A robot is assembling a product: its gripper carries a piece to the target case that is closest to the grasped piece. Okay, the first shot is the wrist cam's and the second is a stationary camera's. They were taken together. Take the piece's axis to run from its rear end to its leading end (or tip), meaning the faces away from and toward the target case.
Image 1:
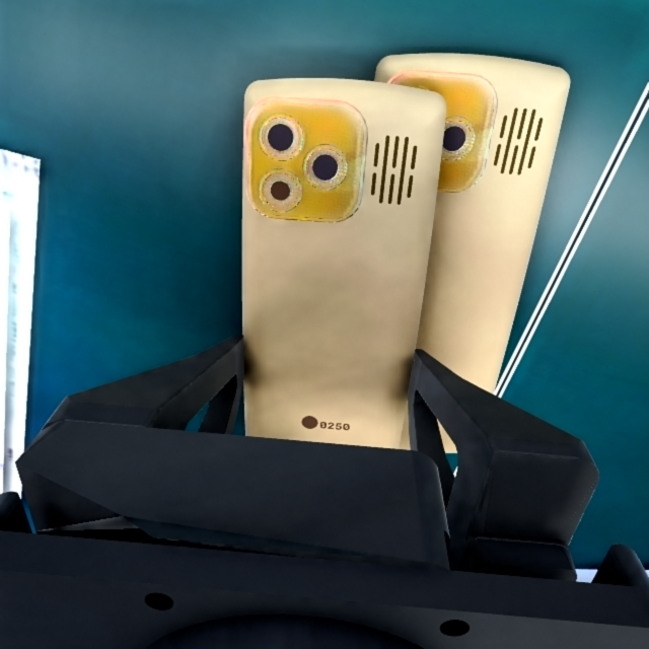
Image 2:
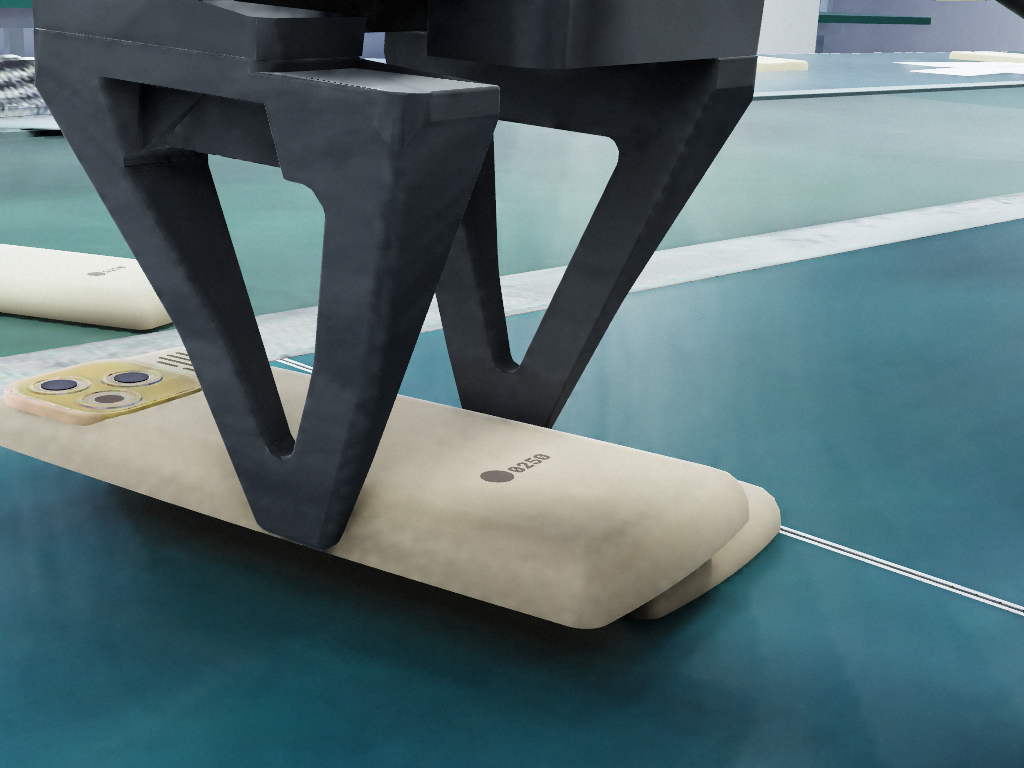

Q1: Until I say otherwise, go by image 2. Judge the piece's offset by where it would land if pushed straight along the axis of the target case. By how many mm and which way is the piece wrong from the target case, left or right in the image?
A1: 14.0 mm left
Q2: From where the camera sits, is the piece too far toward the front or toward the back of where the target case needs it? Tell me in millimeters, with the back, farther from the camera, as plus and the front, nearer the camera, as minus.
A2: -30.7 mm
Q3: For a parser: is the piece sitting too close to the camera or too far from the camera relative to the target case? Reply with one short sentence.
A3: It is too close to the camera.
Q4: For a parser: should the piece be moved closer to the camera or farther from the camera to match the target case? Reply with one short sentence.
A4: It should be moved farther from the camera.
